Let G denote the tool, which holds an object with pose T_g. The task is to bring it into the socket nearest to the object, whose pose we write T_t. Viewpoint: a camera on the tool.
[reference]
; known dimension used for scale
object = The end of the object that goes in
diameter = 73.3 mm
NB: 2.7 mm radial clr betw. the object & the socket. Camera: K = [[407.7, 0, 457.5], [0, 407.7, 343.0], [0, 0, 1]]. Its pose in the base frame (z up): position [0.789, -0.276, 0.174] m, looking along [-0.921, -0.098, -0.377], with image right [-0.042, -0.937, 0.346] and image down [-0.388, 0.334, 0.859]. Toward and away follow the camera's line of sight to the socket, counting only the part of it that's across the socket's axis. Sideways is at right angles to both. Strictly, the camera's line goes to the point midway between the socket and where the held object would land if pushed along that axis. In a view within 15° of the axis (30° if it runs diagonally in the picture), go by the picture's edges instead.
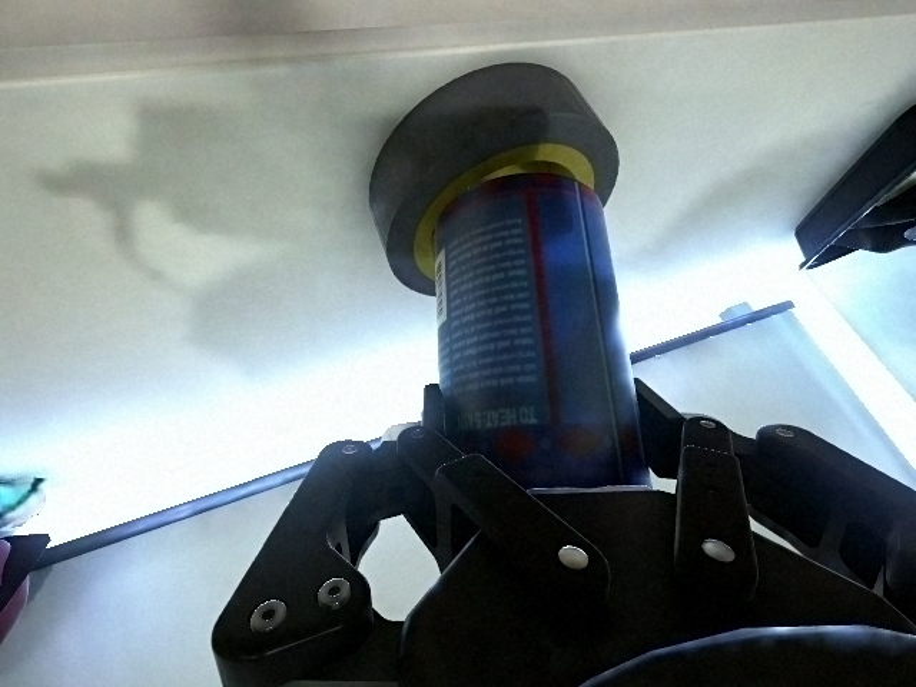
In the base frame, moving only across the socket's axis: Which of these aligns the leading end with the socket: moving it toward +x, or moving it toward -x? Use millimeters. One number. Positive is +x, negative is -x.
-17.0
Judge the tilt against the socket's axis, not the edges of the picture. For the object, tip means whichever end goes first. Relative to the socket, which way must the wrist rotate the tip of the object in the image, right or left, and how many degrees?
Left, 19 degrees
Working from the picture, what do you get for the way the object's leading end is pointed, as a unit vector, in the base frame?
[0.09, -0.31, -0.95]
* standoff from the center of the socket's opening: 14.6 mm
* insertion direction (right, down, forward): [-0.35, -0.86, 0.38]
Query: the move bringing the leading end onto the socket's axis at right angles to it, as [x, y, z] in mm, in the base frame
[-17.0, -1.5, 0.0]
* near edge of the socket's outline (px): (478, 180)
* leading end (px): (516, 228)
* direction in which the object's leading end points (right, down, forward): [-0.04, -0.95, 0.31]
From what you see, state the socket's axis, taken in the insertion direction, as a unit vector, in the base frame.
[0.00, 0.00, -1.00]
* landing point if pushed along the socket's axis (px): (503, 204)
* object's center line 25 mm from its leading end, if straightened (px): (540, 273)
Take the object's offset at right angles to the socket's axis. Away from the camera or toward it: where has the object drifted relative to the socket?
Toward it
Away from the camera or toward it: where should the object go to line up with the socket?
Away from it
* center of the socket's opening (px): (504, 227)
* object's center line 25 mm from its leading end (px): (521, 279)
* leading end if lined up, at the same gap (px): (516, 250)
